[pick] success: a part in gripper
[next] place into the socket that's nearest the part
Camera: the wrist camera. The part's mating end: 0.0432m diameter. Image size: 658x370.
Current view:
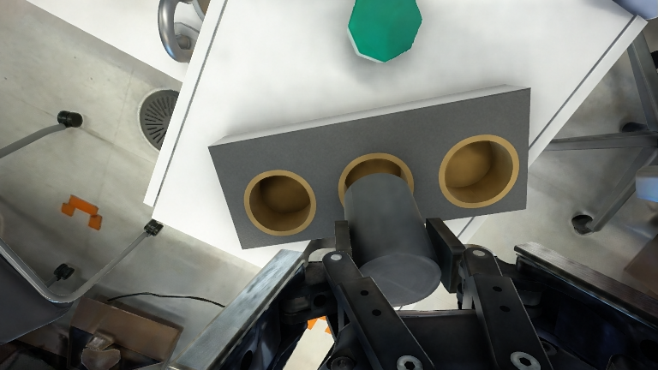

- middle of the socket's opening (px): [375, 189]
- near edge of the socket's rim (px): [368, 159]
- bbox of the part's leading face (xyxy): [343, 171, 411, 223]
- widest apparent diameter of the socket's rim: 65 px
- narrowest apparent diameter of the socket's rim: 58 px
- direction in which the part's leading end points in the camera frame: [-0.02, -0.61, 0.80]
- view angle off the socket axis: 23°
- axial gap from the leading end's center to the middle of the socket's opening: 1.83 cm
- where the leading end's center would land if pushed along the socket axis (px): [374, 188]
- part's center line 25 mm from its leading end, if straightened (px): [381, 217]

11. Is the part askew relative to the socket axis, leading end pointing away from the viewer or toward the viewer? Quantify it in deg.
toward, 16°

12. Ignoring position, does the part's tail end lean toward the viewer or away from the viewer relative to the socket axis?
away

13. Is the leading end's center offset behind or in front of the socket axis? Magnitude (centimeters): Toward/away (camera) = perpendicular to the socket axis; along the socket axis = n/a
in front, 0.06 cm
